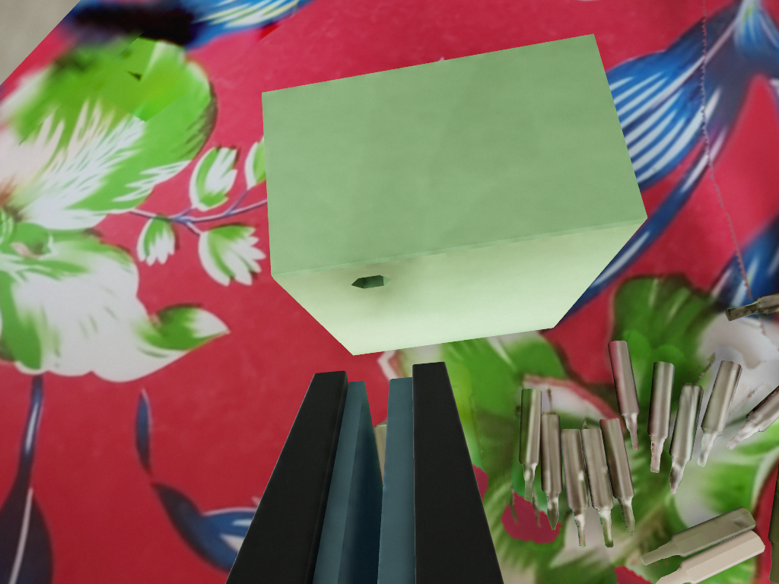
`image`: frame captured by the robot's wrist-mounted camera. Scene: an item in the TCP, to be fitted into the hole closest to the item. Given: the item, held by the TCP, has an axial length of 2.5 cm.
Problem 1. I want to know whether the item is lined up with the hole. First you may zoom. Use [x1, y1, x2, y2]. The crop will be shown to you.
[250, 230, 480, 460]
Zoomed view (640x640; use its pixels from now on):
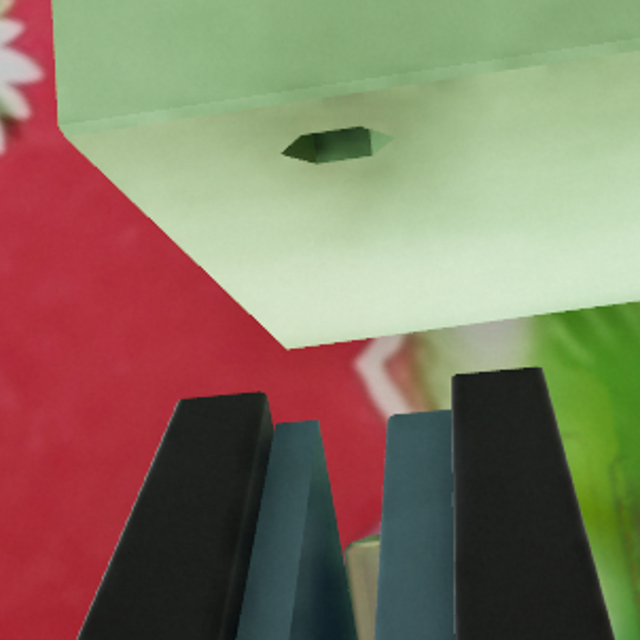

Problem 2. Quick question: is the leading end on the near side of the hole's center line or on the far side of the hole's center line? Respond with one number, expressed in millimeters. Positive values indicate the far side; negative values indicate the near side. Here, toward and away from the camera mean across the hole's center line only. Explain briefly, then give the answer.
Leading end at [386, 538], hole at [337, 145]
Gap along the axis ≈ 20.9 mm
Pushed straight in, it lands at [344, 169]
Its miss has a component of 24.5 px to the far side
Scale that way ≈ 5.51 px/mm
Offset = 24.5 / 5.51 = 4.4 mm
So: 4.4

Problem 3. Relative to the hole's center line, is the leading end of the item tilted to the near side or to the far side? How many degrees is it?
14 deg to the near side

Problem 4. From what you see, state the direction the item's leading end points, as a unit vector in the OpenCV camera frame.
[-0.14, -0.99, 0.06]
